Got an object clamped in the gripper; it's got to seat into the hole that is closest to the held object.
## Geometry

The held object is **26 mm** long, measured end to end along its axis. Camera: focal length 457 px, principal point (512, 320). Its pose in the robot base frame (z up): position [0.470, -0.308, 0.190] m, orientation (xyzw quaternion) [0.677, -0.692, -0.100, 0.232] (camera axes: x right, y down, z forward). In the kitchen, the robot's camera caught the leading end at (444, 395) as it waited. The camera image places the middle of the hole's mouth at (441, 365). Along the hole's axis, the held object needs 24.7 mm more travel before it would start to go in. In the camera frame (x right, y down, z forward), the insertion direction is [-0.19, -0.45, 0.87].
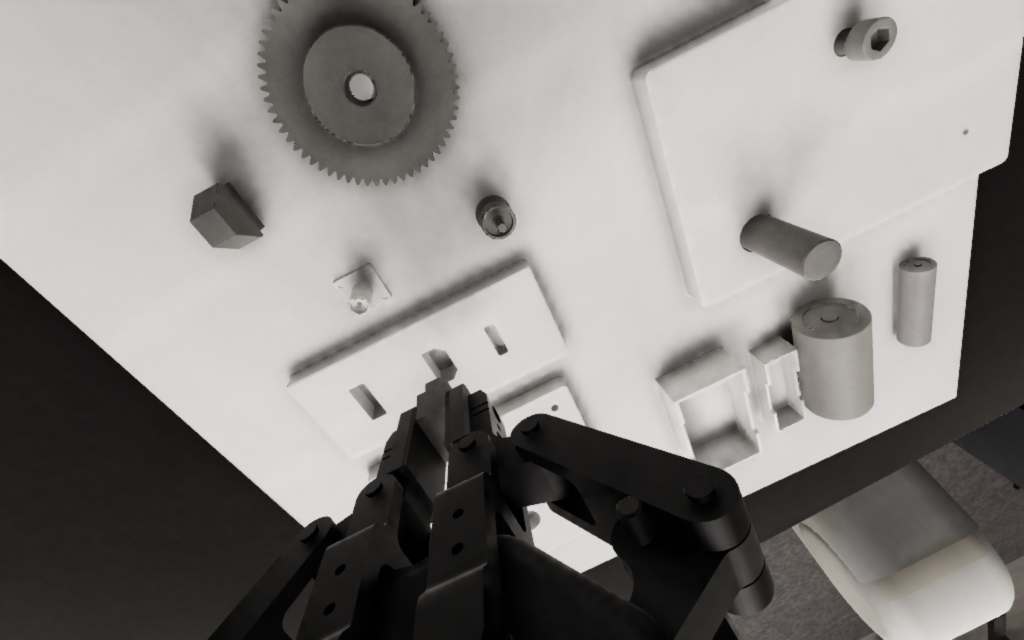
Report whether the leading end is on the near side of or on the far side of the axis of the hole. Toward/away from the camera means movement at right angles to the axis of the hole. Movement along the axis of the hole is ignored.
near side
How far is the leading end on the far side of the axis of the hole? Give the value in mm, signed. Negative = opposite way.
-2
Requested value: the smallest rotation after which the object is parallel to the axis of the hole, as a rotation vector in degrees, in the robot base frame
[2, -4, 0]
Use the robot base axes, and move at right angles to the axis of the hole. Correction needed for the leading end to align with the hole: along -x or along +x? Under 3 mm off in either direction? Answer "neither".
neither
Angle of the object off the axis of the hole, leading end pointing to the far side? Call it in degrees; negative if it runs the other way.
5
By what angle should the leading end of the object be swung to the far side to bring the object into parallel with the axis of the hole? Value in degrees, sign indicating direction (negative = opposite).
-5
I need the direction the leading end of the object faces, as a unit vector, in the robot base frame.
[-0.08, -0.03, -1.00]
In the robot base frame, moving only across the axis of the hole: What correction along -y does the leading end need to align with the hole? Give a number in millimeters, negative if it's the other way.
0
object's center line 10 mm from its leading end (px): (445, 409)
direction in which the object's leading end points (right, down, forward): [-0.16, -0.38, 0.91]
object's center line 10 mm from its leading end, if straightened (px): (446, 410)
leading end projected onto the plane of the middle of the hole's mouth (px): (441, 362)
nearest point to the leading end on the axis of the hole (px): (444, 398)
